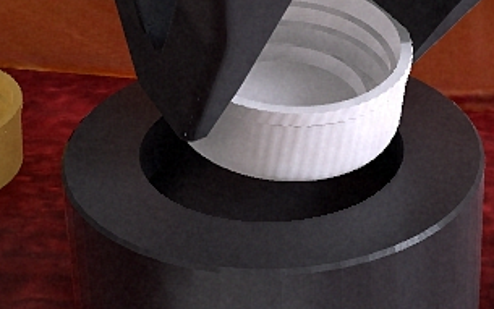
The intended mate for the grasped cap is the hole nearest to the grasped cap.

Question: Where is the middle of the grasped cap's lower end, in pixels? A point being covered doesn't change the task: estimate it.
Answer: x=284, y=115

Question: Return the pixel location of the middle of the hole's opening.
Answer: x=270, y=147

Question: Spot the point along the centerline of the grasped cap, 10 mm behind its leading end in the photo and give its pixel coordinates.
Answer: x=288, y=59

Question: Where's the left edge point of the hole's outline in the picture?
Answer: x=139, y=151

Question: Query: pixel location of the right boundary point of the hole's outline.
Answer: x=403, y=144

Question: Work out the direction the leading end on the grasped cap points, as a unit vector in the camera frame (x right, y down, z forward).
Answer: [-0.03, 0.81, 0.58]

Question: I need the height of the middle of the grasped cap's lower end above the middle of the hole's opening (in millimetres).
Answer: 3.0

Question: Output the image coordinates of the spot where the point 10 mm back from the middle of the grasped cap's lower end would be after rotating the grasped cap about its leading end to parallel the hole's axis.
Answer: x=282, y=55

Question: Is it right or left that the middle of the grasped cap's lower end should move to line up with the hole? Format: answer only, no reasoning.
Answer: left

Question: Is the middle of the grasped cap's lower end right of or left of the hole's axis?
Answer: right

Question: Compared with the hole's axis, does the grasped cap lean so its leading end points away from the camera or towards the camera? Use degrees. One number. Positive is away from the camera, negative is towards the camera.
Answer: 7

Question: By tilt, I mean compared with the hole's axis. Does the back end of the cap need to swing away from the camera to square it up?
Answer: Yes

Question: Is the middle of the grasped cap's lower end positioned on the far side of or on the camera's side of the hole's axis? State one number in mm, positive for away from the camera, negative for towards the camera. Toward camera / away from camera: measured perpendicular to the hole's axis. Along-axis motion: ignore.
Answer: 4.3

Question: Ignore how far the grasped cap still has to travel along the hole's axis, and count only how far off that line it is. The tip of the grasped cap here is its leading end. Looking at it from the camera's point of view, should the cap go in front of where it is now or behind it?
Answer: front

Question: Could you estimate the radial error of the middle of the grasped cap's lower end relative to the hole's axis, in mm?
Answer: 4.8
